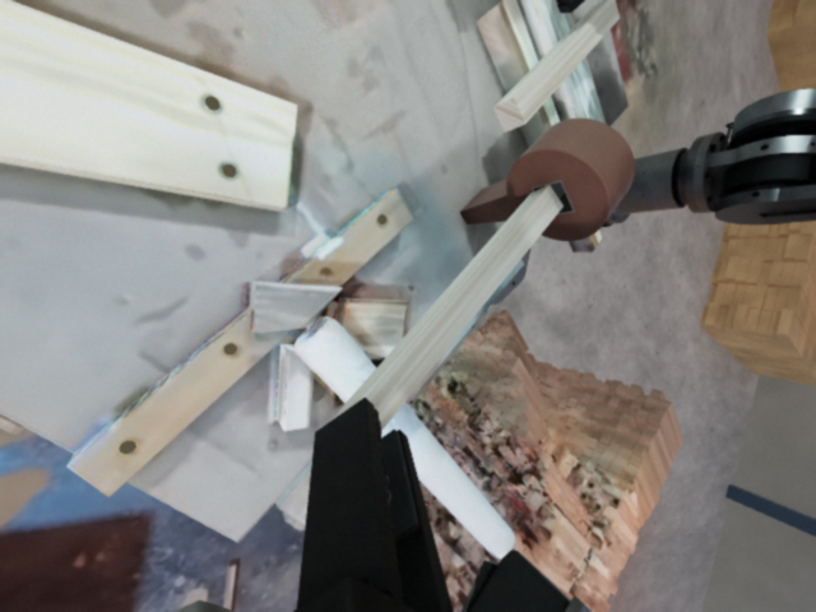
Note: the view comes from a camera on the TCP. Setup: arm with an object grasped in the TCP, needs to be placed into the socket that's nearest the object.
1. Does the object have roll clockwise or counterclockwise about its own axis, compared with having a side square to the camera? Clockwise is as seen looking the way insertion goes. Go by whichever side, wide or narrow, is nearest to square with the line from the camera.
clockwise
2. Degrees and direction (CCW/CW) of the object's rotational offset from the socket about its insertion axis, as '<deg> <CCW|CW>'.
9.8 CCW
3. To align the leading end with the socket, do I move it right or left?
right
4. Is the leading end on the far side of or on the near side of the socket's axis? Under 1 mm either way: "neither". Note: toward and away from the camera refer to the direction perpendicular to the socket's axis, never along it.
far side
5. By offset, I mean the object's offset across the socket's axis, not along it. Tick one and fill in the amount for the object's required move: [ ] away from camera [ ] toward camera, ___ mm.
Toward camera, 2.5 mm
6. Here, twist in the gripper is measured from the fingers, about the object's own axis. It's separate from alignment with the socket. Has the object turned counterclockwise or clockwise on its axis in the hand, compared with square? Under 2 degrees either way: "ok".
counterclockwise
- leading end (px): (547, 199)
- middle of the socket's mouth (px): (552, 199)
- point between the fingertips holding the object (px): (362, 436)
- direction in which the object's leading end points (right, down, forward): [0.64, -0.70, 0.33]
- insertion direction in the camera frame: [0.64, -0.70, 0.32]
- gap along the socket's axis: 0.2 mm
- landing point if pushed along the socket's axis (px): (547, 199)
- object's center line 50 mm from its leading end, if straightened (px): (507, 246)
